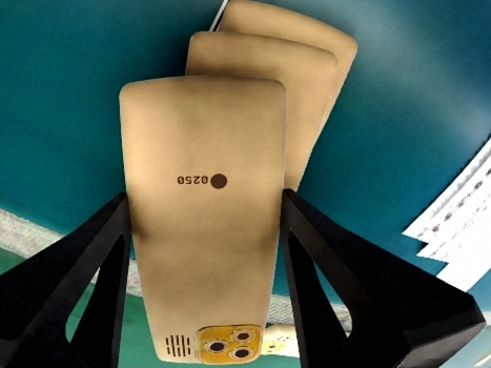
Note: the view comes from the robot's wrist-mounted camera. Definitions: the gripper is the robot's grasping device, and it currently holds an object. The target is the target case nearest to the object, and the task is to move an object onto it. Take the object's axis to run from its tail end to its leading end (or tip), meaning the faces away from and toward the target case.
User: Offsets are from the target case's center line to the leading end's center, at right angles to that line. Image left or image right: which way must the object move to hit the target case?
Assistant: Image right
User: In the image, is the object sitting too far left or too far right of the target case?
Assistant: Left
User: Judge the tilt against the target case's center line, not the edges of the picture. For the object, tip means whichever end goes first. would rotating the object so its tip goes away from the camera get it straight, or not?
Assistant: no
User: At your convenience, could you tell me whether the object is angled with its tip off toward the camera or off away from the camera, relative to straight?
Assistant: Away
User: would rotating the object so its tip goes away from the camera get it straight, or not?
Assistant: no
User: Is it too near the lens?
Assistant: No
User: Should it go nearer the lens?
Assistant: Yes
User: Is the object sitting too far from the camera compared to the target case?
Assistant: Yes
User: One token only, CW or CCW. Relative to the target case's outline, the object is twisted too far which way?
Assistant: CCW
